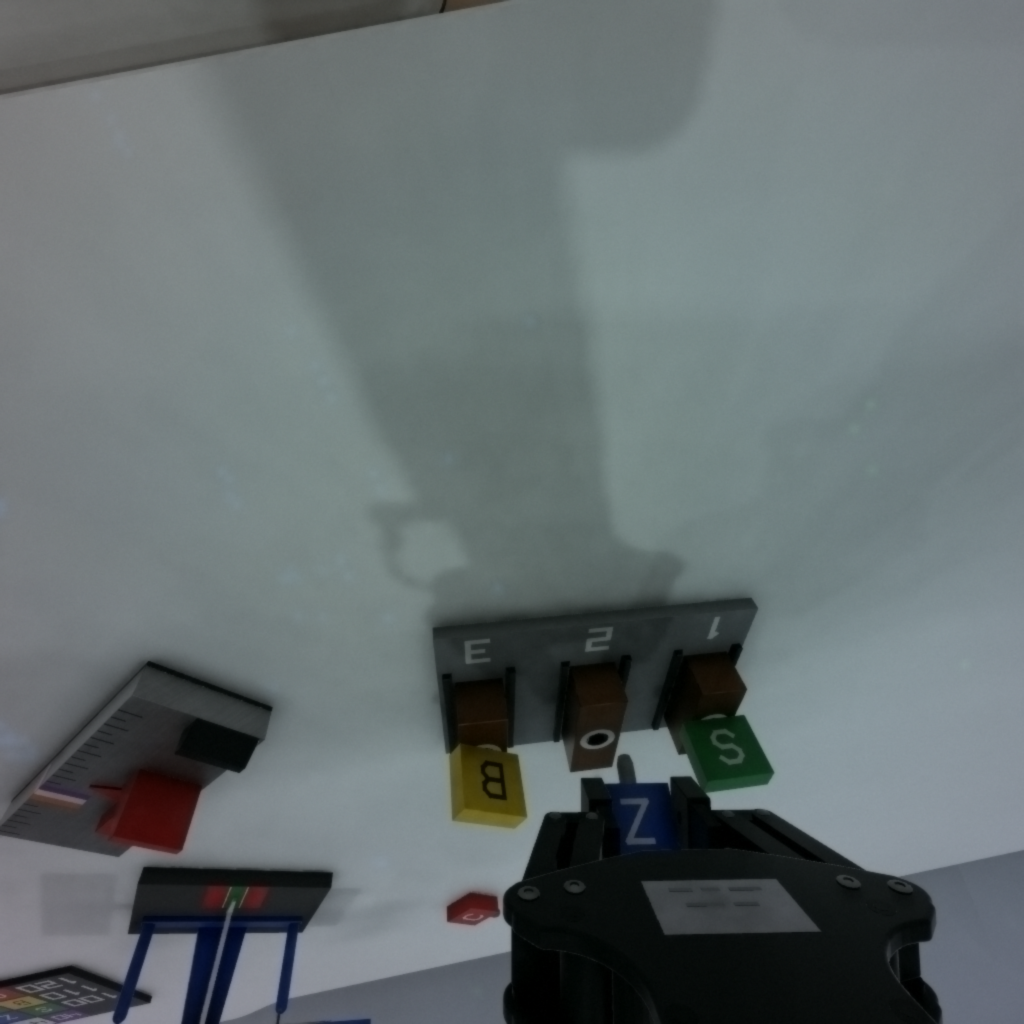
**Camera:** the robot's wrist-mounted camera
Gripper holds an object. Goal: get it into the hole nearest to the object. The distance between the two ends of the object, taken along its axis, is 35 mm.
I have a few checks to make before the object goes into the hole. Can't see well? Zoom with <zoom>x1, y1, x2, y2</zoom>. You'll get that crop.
<zoom>510, 650, 720, 860</zoom>
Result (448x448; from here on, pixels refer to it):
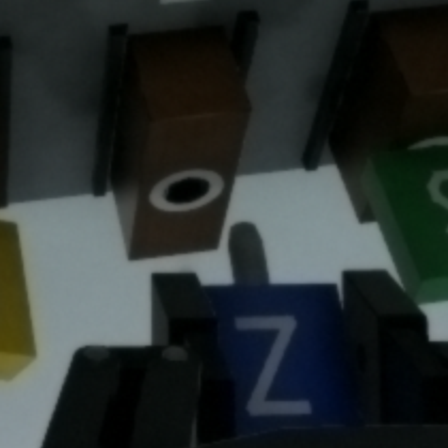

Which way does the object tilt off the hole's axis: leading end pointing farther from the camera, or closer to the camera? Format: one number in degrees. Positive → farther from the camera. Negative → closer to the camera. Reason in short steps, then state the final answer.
If it were straight, the object would be seen about 64° from end-on
It's seen about 69° from end-on
Its back end leans 69 - 64 = 5° farther from the camera, so its leading end points closer to the camera
So: -5

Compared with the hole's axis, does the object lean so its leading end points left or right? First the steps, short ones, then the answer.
Leading end at (242, 226)
30 mm back along its center line: (275, 424)
If it were straight, that would be at (300, 414)
The difference has a component of 26.7 px left
At about 6.54 px/mm, that's 26.7 / 6.54 = 4.1 mm
Its back end leans asin(4.1 / 30) = 8° that way, so its leading end points right
So: right

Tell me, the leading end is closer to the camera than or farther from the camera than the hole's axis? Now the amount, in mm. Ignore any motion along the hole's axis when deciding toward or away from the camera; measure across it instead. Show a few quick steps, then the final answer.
Leading end at (242, 226), hole at (186, 190)
Gap along the axis ≈ 12.6 mm
Pushed straight in, it lands at (221, 159)
Its miss has a component of 20.7 px closer to the camera
Scale that way ≈ 2.82 px/mm
Offset = 20.7 / 2.82 = 7.3 mm
So: closer, 7.3 mm
